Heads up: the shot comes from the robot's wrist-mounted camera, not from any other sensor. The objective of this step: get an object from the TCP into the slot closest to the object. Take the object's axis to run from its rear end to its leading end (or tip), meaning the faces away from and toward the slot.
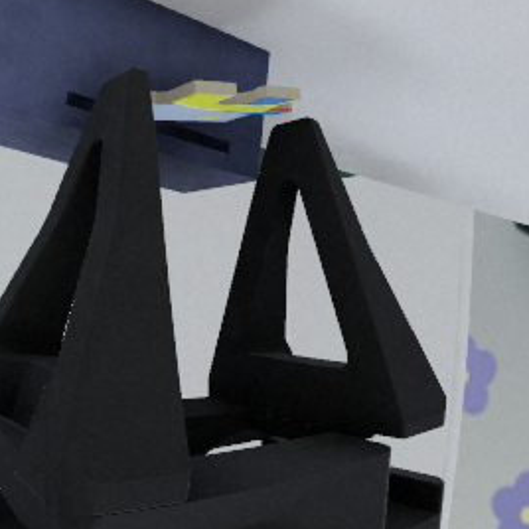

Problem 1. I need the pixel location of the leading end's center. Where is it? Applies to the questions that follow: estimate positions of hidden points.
x=178, y=115

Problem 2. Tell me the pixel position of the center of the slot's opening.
x=153, y=124

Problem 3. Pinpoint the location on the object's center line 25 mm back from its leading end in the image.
x=241, y=93

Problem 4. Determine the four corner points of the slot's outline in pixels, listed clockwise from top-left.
x=68, y=91, x=229, y=142, x=228, y=153, x=65, y=104

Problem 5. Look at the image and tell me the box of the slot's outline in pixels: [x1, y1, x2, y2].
[65, 91, 229, 153]

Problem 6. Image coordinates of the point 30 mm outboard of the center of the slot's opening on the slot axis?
x=223, y=98

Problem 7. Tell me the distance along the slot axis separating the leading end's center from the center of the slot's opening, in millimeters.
6.5 mm

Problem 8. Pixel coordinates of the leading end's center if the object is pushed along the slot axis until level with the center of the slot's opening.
x=165, y=120

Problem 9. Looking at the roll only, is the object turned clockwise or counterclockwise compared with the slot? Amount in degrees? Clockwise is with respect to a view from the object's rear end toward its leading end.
Counterclockwise, 15°

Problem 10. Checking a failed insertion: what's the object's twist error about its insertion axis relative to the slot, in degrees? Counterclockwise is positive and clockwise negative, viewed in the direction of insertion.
15°

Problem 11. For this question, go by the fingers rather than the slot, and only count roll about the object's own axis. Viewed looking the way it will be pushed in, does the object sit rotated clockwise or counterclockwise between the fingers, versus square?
counterclockwise

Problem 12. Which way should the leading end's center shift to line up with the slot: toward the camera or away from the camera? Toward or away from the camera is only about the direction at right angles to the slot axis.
Toward

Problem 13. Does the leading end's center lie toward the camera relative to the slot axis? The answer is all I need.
No
